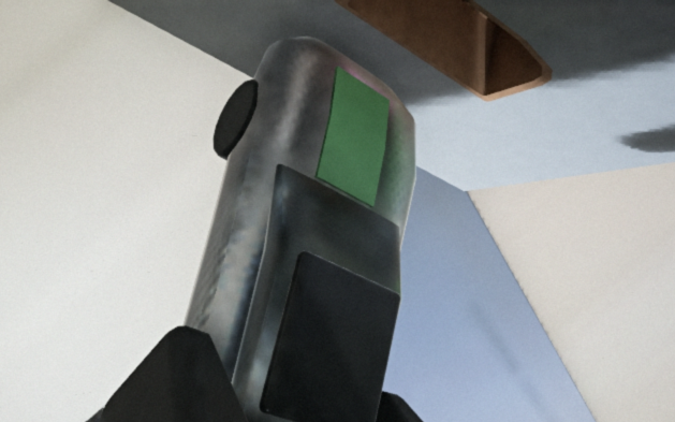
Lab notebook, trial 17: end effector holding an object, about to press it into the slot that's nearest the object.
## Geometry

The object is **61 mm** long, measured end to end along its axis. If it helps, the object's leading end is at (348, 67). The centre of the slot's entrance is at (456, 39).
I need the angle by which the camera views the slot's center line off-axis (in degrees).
60

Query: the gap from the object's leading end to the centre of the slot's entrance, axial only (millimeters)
5

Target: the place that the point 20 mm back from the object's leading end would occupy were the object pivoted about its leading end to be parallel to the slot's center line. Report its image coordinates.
(312, 224)

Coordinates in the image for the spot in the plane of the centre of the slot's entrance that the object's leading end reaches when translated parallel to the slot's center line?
(356, 33)

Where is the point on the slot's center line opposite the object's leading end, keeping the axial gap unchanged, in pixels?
(449, 75)

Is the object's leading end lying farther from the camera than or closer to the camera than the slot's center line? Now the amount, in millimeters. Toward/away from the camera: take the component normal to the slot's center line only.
3 mm farther

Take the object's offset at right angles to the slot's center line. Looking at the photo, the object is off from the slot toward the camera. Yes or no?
No

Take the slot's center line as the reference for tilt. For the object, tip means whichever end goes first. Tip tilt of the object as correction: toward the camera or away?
As correction, the tip should be tilted 4° toward the camera.

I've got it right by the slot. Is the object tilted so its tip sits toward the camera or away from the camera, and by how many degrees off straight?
Tip away from the camera, 4°

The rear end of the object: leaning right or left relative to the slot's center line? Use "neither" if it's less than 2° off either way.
neither
